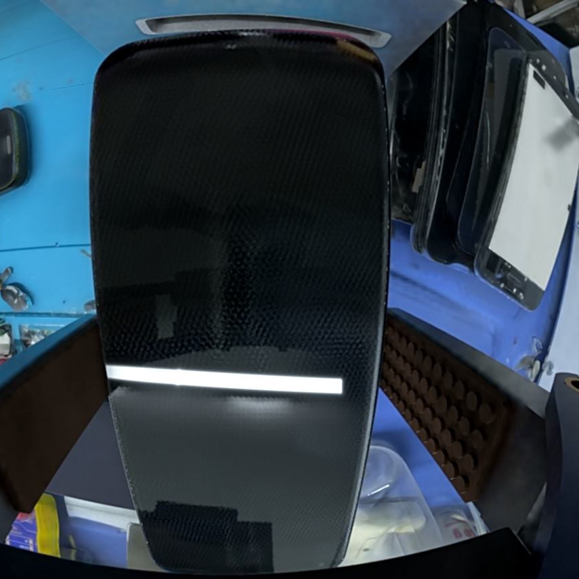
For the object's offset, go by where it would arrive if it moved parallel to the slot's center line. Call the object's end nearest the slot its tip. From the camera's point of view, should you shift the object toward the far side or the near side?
The far side
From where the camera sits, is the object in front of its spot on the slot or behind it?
in front
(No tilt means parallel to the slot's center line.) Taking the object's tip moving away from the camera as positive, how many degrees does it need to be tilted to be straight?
-4.6°
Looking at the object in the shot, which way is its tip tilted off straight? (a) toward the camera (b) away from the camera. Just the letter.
b
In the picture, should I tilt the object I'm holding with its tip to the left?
No
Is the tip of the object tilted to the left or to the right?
The tip is tilted to the left.
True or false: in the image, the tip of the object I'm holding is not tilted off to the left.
False
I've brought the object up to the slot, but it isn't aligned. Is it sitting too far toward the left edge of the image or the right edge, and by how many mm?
The left edge, 6.5 mm
